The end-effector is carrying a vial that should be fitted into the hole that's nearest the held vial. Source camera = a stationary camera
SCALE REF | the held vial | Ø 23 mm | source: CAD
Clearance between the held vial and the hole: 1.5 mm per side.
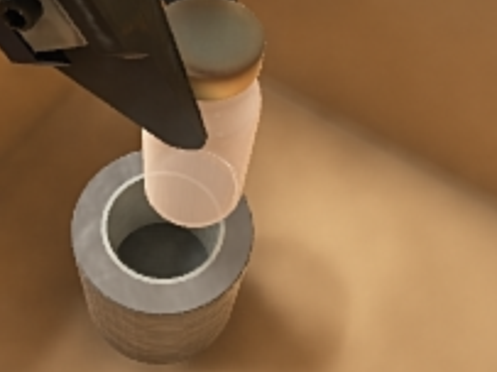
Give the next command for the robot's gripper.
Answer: Move the vial 6.2 mm to the left and 10.0 mm nearer to the camera. Then guide it straight in.
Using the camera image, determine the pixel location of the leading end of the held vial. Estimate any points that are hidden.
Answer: [193, 185]
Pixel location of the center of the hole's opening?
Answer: [163, 224]
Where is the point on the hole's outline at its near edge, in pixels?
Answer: [158, 279]
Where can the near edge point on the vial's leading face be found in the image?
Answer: [190, 229]
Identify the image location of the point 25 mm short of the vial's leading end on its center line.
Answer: [199, 124]
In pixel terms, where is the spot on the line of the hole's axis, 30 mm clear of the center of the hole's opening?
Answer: [166, 156]
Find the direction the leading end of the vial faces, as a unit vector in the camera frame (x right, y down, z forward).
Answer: [-0.04, 0.58, 0.81]
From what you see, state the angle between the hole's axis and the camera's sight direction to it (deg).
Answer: 25
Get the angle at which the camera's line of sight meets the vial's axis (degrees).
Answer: 30
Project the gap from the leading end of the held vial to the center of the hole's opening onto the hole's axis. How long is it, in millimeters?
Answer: 1.3 mm
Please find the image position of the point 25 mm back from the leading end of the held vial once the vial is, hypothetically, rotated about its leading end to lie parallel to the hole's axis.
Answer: [200, 126]
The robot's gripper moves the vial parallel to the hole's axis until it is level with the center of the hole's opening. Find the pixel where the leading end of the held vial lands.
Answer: [192, 188]
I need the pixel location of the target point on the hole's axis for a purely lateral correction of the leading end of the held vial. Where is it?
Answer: [163, 221]
